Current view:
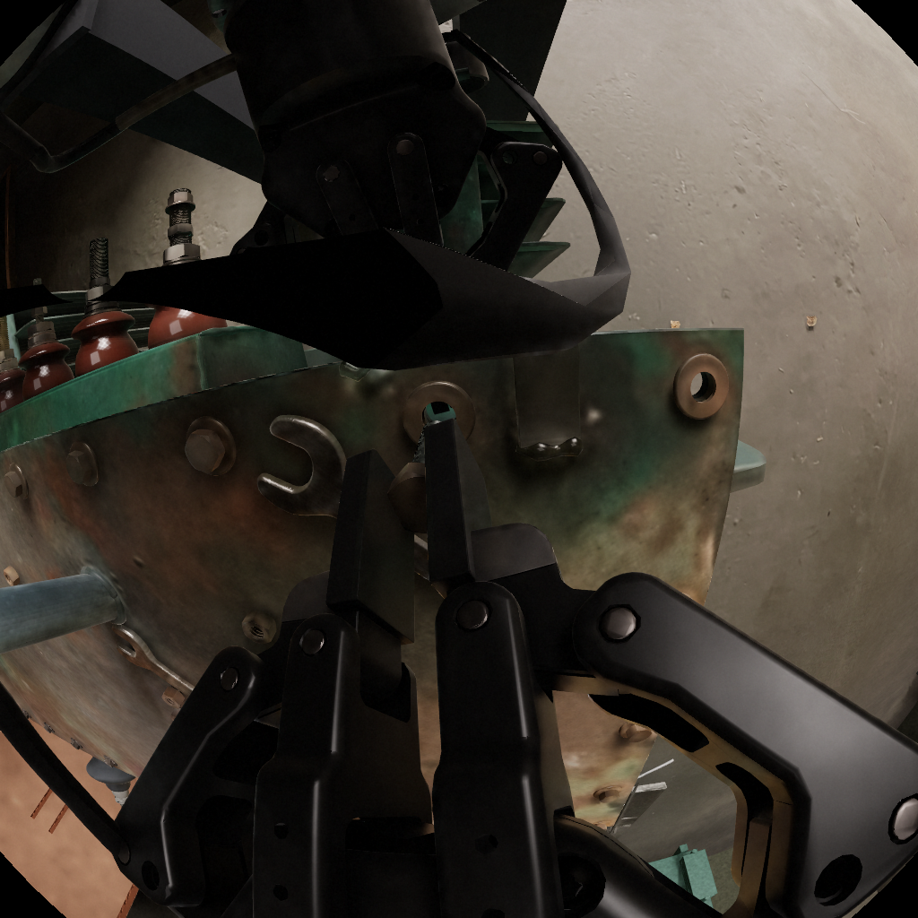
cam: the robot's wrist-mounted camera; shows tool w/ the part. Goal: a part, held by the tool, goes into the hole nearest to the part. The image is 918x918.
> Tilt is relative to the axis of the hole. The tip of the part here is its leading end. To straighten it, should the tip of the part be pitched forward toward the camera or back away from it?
The tip should be pitched back away from the camera.
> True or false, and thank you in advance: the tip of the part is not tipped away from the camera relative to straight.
True
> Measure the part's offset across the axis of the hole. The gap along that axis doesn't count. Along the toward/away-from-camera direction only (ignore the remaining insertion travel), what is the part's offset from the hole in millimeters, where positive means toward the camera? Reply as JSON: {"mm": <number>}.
{"mm": -4}
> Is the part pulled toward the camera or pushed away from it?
pushed
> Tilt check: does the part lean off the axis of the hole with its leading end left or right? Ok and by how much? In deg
1 deg left
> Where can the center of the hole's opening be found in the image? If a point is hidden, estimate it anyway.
(438, 418)
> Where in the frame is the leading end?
(435, 433)
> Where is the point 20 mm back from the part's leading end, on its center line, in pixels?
(430, 457)
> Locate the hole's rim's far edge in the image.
(434, 434)
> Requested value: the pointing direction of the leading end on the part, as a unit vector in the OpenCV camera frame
[0.02, -0.39, 0.92]
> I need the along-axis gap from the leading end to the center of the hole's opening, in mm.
3
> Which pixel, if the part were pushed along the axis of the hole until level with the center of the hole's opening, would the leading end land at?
(436, 430)
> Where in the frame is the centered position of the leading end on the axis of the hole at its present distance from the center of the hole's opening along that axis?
(437, 421)
